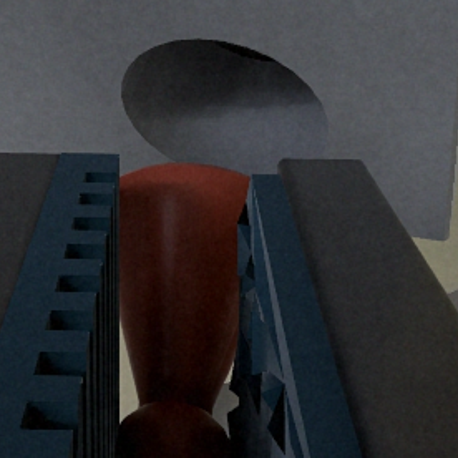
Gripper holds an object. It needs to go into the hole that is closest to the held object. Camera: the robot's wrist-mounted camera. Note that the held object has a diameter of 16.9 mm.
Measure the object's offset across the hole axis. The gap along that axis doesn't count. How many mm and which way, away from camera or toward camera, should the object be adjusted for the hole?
1.6 mm toward the camera.

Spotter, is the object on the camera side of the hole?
No

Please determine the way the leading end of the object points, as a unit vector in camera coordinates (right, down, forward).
[0.11, -0.83, 0.55]

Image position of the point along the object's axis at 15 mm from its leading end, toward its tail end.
(177, 384)

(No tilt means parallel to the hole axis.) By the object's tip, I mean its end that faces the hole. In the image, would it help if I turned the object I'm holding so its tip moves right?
Yes

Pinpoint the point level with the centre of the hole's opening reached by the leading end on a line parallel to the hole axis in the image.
(222, 127)

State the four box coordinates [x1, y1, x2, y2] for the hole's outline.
[121, 38, 327, 182]

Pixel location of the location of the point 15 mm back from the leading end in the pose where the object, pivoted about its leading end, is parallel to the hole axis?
(140, 373)

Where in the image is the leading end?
(193, 215)

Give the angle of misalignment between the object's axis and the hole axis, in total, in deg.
11 degrees
